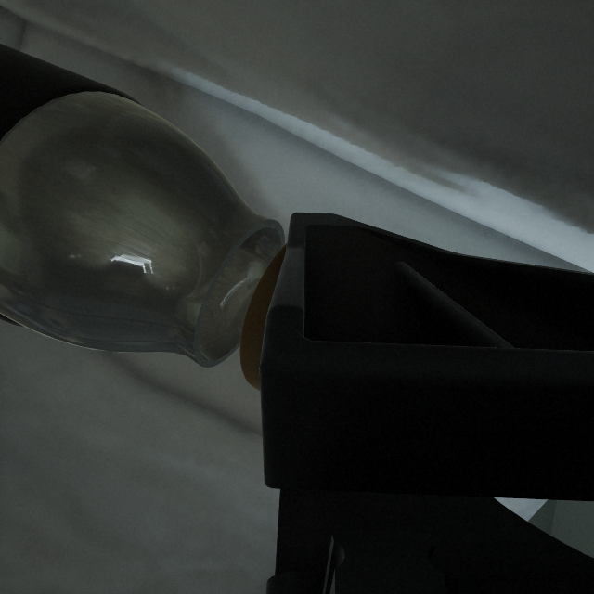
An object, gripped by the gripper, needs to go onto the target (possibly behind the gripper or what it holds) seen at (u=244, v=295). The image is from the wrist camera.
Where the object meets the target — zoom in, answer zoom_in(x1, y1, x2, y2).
zoom_in(50, 140, 370, 460)
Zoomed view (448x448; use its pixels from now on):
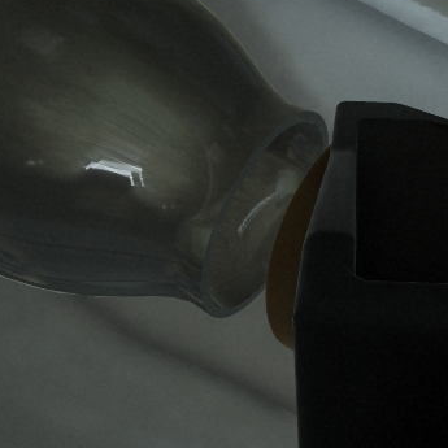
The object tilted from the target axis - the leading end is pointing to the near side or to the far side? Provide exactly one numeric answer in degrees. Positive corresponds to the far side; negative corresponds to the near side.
+12
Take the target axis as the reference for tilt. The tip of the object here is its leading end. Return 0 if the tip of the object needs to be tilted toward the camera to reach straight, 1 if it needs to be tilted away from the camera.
0
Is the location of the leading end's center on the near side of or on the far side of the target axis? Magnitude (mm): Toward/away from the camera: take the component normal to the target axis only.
Far side, 18.6 mm
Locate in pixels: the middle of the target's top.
(272, 217)
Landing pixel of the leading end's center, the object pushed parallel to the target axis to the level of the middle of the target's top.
(306, 217)
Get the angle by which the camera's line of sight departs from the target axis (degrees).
69°
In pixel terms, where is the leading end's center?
(342, 235)
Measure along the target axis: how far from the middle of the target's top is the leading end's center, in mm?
8.7 mm
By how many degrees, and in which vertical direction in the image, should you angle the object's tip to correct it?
2° up
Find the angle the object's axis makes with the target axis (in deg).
12°
